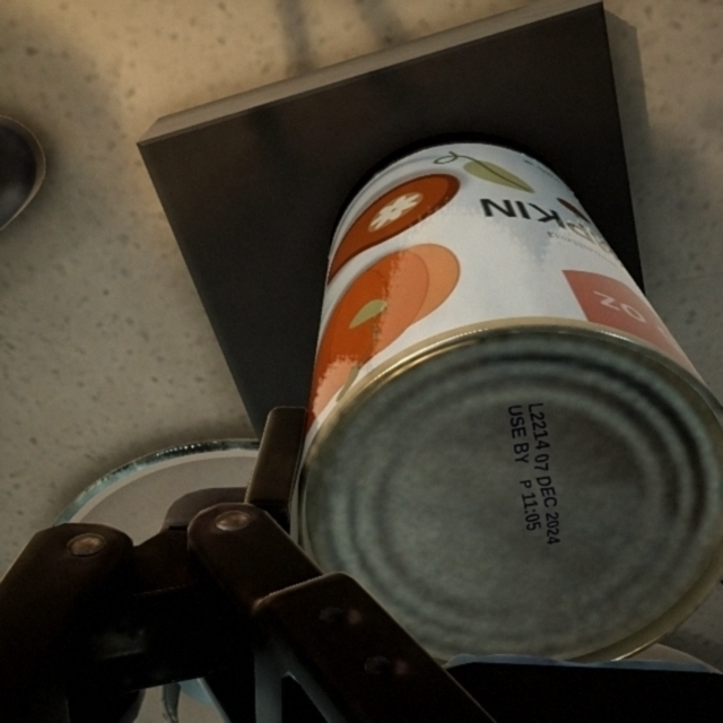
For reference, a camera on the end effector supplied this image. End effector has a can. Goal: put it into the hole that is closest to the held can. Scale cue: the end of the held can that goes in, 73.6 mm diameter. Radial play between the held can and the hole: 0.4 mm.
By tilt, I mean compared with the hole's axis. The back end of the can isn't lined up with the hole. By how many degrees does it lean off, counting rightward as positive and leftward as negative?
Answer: -2°

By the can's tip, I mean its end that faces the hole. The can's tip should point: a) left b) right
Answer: a
